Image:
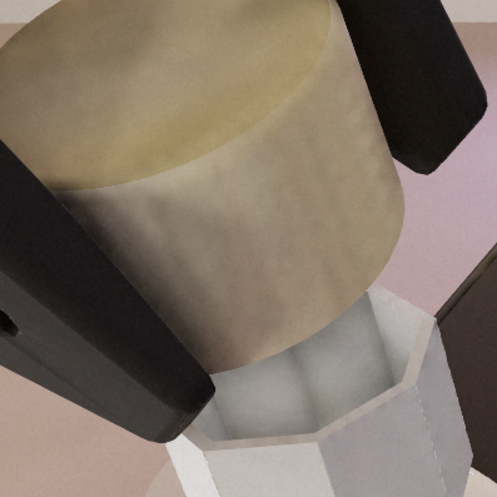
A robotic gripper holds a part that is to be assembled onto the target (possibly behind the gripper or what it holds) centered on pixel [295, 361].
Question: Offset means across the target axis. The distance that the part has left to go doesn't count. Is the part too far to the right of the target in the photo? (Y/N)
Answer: N
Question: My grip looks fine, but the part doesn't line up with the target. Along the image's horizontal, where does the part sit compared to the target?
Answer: To the left of it.
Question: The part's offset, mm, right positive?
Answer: -2.3 mm
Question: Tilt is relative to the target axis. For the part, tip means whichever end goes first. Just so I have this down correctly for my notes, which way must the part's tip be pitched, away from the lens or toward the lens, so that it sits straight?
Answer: Toward
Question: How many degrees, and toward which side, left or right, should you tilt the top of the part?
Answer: 5 degrees, right
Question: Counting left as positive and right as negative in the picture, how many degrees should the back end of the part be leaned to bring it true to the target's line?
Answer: -5°
